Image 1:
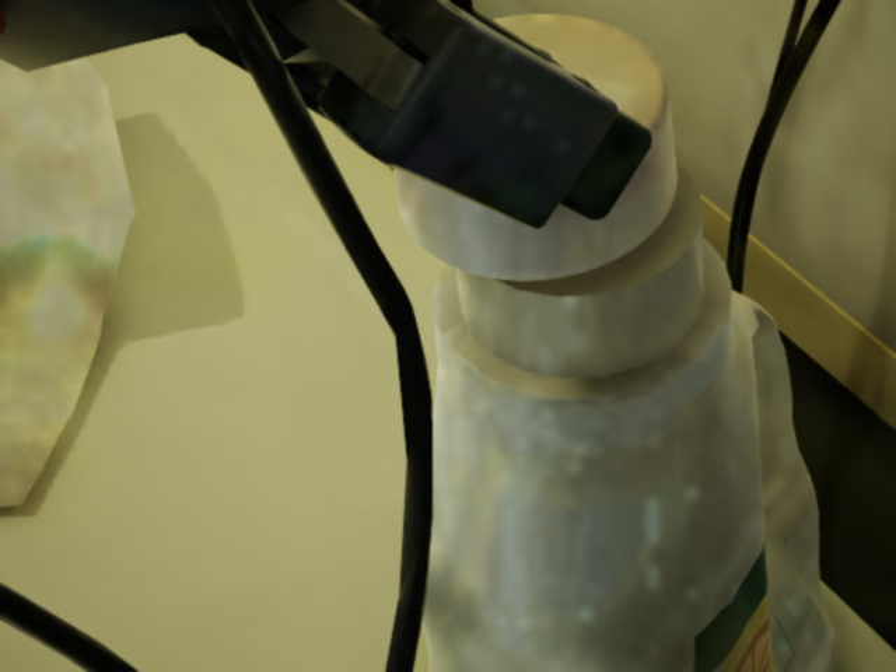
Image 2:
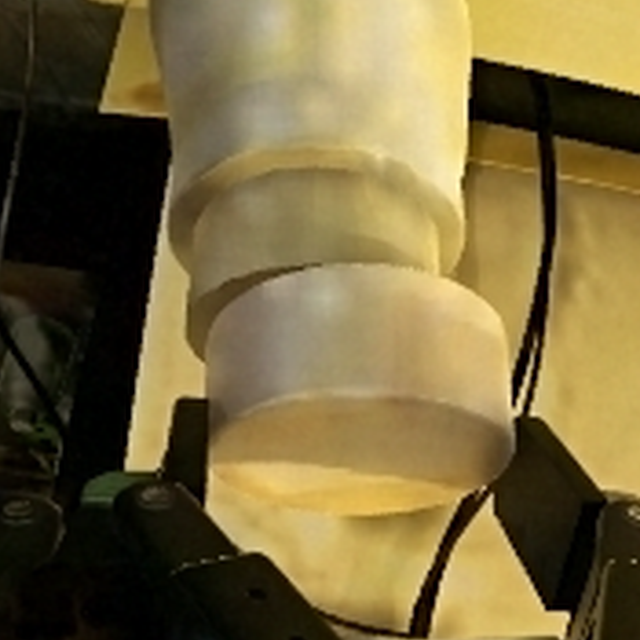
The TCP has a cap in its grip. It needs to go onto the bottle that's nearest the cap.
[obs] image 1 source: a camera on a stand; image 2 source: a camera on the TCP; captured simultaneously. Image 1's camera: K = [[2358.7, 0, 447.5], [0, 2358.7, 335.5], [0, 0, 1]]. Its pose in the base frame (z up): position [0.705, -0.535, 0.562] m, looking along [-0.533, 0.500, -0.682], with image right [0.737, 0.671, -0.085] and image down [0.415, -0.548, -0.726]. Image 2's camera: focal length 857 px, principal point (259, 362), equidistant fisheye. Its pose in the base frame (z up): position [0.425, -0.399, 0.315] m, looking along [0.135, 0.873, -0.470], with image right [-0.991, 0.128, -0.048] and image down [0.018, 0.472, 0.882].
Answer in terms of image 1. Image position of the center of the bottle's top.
(575, 211)
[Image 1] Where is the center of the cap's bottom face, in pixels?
(537, 190)
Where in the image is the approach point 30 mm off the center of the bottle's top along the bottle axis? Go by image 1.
(568, 103)
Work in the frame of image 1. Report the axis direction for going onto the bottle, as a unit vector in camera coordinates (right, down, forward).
[0.08, 0.73, 0.68]
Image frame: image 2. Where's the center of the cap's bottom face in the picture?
(356, 346)
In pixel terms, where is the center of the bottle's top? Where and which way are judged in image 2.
(315, 339)
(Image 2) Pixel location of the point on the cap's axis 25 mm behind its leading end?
(358, 458)
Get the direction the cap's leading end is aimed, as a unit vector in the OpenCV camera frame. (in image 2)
[0.03, -0.87, 0.49]
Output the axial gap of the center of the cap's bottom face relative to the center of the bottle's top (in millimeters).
3.3 mm
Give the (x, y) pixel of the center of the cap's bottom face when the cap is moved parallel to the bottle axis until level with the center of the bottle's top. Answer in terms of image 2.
(356, 333)
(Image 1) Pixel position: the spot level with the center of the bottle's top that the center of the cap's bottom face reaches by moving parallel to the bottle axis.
(538, 201)
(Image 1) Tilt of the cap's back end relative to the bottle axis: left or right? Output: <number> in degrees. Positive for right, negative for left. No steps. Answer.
-1
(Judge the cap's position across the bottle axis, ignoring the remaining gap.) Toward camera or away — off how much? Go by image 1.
4.2 mm away from the camera.
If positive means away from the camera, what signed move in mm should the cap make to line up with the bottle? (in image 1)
-4.2 mm
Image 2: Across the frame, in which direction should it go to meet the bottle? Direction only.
left
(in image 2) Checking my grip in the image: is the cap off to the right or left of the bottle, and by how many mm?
Right, 8.7 mm
